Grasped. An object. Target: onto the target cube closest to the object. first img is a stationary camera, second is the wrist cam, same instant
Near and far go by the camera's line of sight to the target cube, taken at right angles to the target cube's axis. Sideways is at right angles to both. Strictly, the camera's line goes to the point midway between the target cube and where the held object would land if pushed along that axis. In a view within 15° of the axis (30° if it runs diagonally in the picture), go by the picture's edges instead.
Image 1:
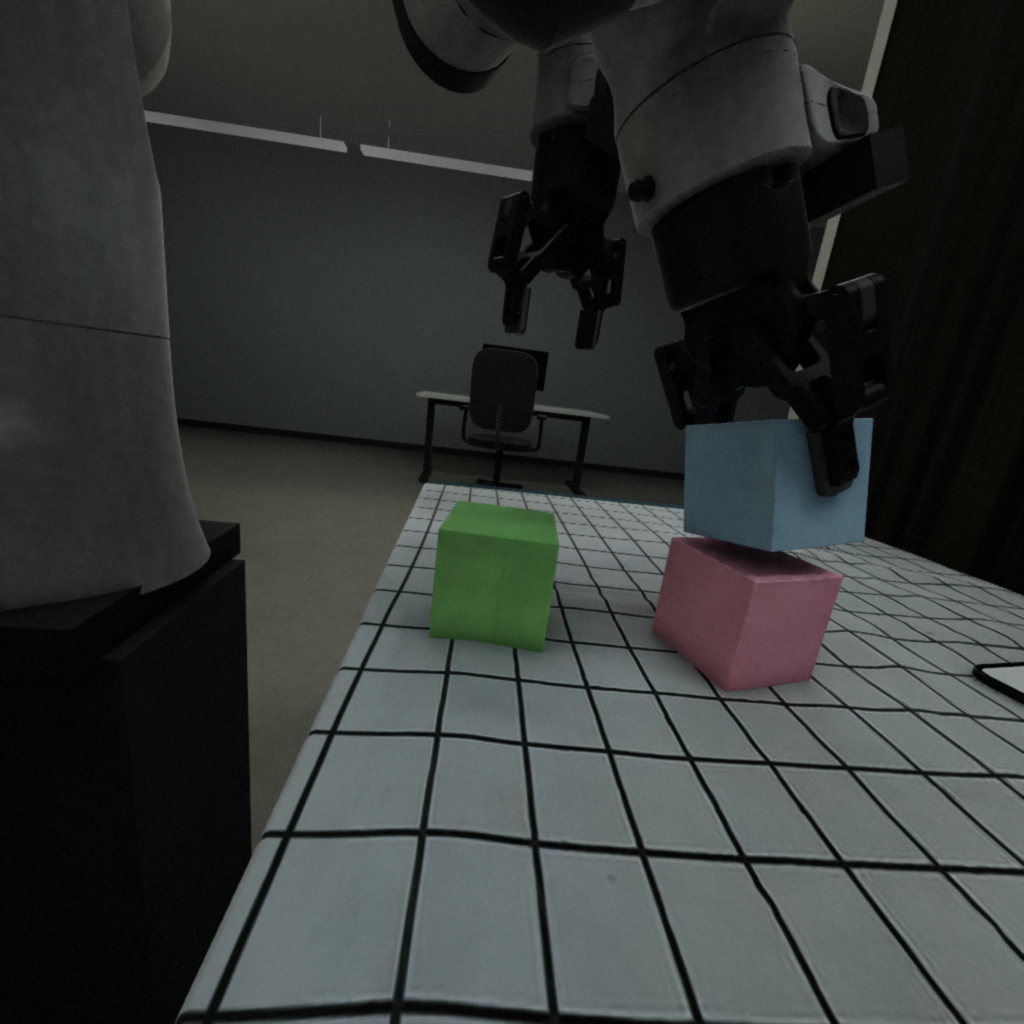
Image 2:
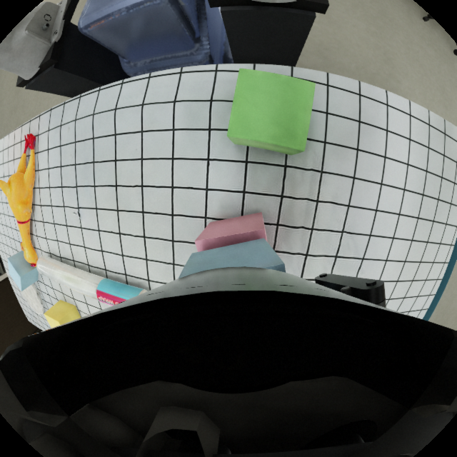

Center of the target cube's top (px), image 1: [752, 555]
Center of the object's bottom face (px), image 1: [767, 537]
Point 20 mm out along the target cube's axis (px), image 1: [760, 525]
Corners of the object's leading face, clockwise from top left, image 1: [683, 533], [764, 524], [865, 541], [772, 554]
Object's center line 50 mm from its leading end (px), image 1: [771, 456]
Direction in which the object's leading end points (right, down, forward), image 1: [0.03, 0.99, 0.14]
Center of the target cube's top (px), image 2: [235, 266]
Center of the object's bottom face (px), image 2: [235, 279]
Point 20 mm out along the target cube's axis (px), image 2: [233, 276]
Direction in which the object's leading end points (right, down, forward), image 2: [-0.01, -0.18, 0.98]
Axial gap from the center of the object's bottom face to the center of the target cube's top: 13 mm
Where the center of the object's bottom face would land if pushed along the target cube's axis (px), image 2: [236, 272]
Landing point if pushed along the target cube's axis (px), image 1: [762, 556]
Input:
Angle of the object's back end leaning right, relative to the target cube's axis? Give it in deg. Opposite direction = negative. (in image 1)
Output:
-11
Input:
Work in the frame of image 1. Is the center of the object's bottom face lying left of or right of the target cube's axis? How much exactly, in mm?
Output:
Right, 6 mm
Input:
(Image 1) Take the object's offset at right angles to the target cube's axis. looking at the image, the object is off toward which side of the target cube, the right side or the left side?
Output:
the right side
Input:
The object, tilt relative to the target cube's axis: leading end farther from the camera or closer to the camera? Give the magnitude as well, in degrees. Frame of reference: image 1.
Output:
Closer, 1 degree
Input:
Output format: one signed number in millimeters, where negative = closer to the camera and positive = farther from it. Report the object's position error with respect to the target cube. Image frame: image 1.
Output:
5
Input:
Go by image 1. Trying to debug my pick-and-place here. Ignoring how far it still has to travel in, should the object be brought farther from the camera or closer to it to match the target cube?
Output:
Closer
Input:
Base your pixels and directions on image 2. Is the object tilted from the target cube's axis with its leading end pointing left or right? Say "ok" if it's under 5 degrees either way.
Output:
Left
